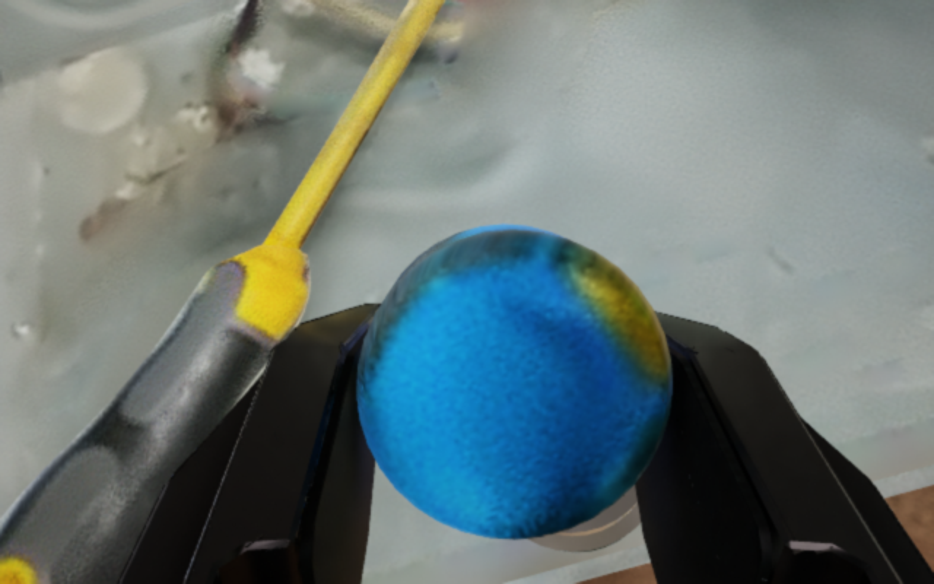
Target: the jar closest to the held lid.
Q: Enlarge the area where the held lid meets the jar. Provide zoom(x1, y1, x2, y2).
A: zoom(250, 134, 700, 584)
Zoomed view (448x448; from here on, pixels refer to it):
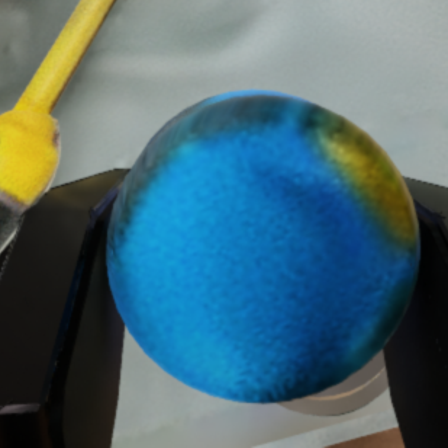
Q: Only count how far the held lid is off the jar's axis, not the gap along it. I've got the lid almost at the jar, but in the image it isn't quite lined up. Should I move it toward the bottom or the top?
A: bottom
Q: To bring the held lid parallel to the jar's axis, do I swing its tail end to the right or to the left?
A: Left
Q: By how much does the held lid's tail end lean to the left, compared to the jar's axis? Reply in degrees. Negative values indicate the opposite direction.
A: -9
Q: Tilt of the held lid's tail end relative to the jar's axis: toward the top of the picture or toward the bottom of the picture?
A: Down
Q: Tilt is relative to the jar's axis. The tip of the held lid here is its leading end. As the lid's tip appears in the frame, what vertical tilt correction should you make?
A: Tip tilted down
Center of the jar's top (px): [314, 301]
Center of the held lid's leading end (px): [252, 219]
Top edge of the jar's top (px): [309, 212]
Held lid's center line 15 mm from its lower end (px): [262, 250]
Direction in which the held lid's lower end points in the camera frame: [-0.02, -0.13, 0.99]
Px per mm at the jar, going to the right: 6.8
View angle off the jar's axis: 9 deg
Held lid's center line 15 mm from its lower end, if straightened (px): [236, 183]
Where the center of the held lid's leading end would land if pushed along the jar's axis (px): [267, 253]
